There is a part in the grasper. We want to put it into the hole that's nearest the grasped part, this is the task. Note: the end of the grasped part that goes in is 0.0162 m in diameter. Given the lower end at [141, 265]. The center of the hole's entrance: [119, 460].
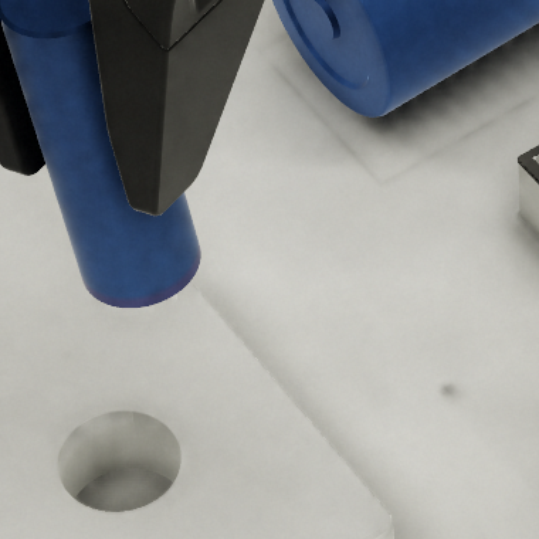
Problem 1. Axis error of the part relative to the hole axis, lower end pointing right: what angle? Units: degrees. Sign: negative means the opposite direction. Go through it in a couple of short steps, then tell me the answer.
Lower end at [141, 265]
30 mm back along its center line: [91, 104]
If it were straight, that would be at [120, 118]
The difference has a component of 26.0 px left
At about 7.96 px/mm, that's 26.0 / 7.96 = 3.3 mm
Its top leans asin(3.3 / 30) = 6° that way, so its lower end points right
Final answer: 6

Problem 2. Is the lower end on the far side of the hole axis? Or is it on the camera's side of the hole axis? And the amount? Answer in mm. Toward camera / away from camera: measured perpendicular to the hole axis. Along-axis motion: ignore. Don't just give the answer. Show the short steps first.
Lower end at [141, 265], hole at [119, 460]
Gap along the axis ≈ 33.2 mm
Pushed straight in, it lands at [163, 414]
Its miss has a component of 38.2 px away from the camera
Scale that way ≈ 5.89 px/mm
Offset = 38.2 / 5.89 = 6.5 mm
Final answer: Far side, 6.5 mm

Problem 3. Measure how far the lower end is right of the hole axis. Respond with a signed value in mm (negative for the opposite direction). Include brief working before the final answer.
Lower end at [141, 265], hole at [119, 460]
Gap along the axis ≈ 33.2 mm
Pushed straight in, it lands at [163, 414]
Its miss has a component of 51.3 px right
Scale that way ≈ 7.3 px/mm
Offset = 51.3 / 7.3 = 7.0 mm
Final answer: 7.0

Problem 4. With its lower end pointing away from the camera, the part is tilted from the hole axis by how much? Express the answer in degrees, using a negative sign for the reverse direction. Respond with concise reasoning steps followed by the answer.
Lower end at [141, 265]
30 mm back along its center line: [91, 104]
If it were straight, that would be at [120, 118]
The difference has a component of 19.3 px away from the camera
At about 6.08 px/mm, that's 19.3 / 6.08 = 3.2 mm
Its top leans asin(3.2 / 30) = 6° that way, so its lower end points towards the camera
Final answer: -6

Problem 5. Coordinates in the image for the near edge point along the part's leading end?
[148, 309]

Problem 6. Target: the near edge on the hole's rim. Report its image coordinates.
[126, 510]

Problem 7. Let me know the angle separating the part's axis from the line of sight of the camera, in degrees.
45 degrees
